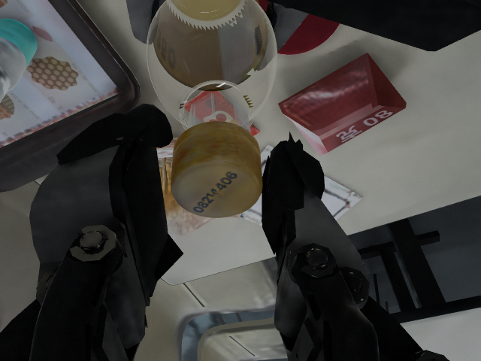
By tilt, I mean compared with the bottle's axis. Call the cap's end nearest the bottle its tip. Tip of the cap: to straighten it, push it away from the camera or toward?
Away
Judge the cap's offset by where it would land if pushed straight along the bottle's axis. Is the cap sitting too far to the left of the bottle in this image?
Yes
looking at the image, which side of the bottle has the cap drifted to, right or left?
left
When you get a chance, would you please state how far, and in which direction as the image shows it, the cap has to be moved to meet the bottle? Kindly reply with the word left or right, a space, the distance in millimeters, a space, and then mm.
right 1 mm
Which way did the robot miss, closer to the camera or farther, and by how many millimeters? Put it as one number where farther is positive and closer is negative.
-5 mm
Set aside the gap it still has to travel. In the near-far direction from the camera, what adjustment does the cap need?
Move it farther from the camera.
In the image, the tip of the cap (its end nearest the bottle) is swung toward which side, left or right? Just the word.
right
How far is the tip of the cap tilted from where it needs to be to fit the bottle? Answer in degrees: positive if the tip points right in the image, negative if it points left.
+2°
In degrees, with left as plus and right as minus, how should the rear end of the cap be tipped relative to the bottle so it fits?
-2°
